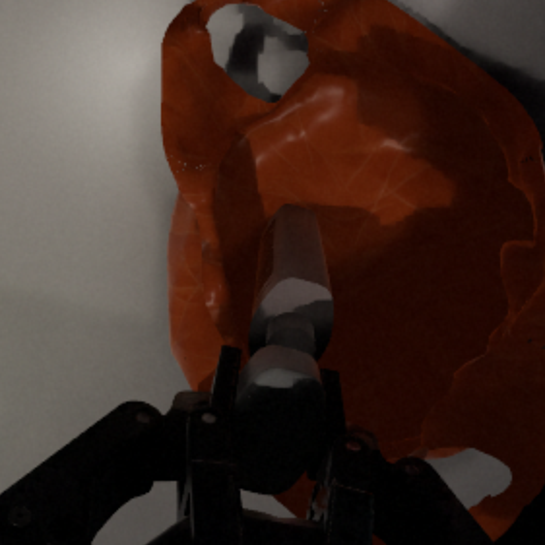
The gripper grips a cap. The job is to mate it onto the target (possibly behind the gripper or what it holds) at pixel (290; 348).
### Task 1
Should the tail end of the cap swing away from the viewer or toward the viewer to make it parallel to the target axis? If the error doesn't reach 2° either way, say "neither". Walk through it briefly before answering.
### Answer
Leading end at (272, 407)
20 mm back along its center line: (274, 435)
If it were straight, that would be at (271, 445)
The difference has a component of 9.2 px toward the viewer
At about 2.38 px/mm, that's 9.2 / 2.38 = 3.9 mm
Its tail end leans asin(3.9 / 20) = 11° that way, so its leading end points away from the viewer
So: Away
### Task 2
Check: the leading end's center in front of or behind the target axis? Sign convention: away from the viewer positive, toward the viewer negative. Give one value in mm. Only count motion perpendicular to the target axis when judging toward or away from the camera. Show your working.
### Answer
Leading end at (272, 407), target at (290, 348)
Gap along the axis ≈ 21.0 mm
Pushed straight on, it lands at (273, 373)
Its miss has a component of 24.4 px away from the viewer
Scale that way ≈ 2.26 px/mm
Offset = 24.4 / 2.26 = 10.8 mm
So: 10.8
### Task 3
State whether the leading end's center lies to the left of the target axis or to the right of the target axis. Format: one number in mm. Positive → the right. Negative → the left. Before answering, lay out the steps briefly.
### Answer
Leading end at (272, 407), target at (290, 348)
Gap along the axis ≈ 21.0 mm
Pushed straight on, it lands at (273, 373)
Its miss has a component of 17.5 px to the left
Scale that way ≈ 2.71 px/mm
Offset = 17.5 / 2.71 = 6.5 mm
So: -6.5
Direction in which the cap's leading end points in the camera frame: [-0.07, -0.25, 0.96]
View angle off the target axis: 32°
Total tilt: 12°
